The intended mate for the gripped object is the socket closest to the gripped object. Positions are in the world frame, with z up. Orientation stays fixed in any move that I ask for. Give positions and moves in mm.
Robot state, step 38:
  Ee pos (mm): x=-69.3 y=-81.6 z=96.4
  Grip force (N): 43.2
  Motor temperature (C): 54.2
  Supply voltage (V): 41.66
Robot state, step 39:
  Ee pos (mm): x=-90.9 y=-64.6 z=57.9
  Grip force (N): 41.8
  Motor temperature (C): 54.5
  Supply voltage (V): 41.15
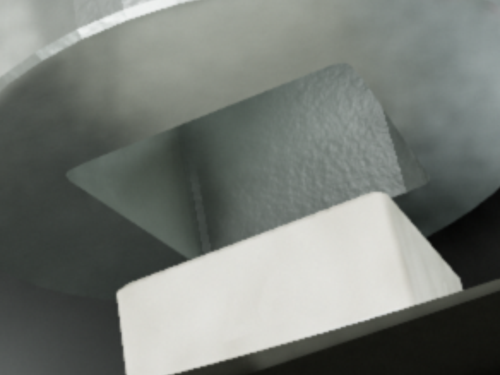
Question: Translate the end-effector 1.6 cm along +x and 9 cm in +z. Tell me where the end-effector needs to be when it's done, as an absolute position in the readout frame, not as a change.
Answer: x=-74.9 y=-64.6 z=147.9
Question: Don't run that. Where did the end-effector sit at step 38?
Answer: x=-69.3 y=-81.6 z=96.4
